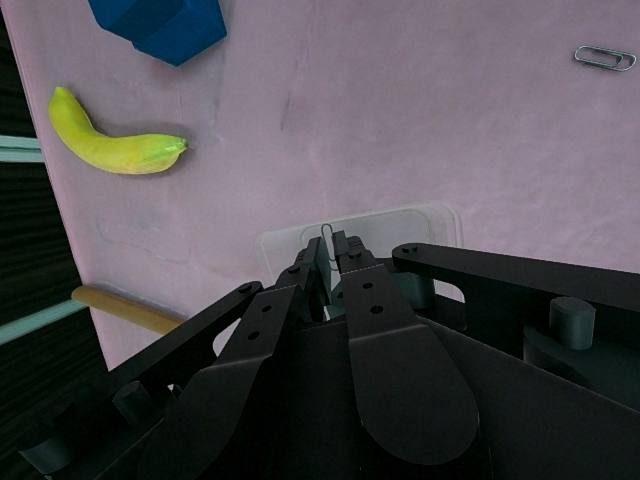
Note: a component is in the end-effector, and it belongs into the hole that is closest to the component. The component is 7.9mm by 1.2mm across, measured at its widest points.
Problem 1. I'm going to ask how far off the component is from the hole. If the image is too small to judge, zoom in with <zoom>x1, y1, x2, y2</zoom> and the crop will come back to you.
<zoom>270, 200, 390, 320</zoom>
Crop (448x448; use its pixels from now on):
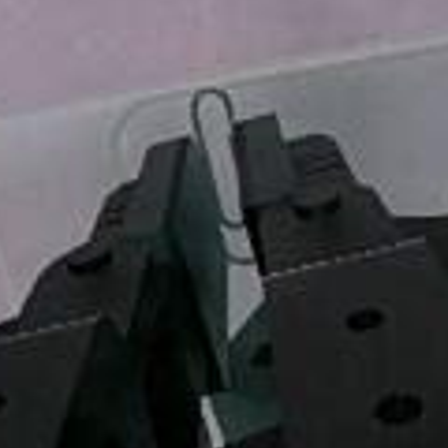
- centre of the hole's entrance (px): x=292, y=350
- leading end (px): x=248, y=265
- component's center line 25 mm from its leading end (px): x=208, y=110
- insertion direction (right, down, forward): [0.33, 0.93, 0.19]
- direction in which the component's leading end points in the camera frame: [0.25, 0.97, -0.01]
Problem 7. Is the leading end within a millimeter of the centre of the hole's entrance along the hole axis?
no
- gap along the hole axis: 1.65 cm
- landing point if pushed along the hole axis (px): x=280, y=359
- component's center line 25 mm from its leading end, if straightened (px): x=196, y=115
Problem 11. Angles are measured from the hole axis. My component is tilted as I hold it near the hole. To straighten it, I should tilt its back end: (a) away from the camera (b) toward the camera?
b
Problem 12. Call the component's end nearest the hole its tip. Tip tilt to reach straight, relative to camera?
12° away from the camera.
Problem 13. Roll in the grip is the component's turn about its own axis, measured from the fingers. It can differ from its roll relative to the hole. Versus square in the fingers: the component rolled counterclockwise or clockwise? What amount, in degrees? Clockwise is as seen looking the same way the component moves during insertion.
Hard to tell from this view: probably between 26° clockwise and 9° counterclockwise. A closer look or another angle would help.
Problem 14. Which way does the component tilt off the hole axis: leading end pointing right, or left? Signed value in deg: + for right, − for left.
-5
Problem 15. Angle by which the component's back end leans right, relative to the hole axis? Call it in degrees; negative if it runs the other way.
5
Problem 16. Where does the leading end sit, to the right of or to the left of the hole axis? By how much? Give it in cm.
left, 0.21 cm
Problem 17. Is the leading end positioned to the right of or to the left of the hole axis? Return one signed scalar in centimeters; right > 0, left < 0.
-0.21
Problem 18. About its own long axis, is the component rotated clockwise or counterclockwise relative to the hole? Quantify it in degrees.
Unclear from this view: probably between 20° clockwise and 14° counterclockwise. I'd look again from closer, or from another side.
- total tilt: 13°
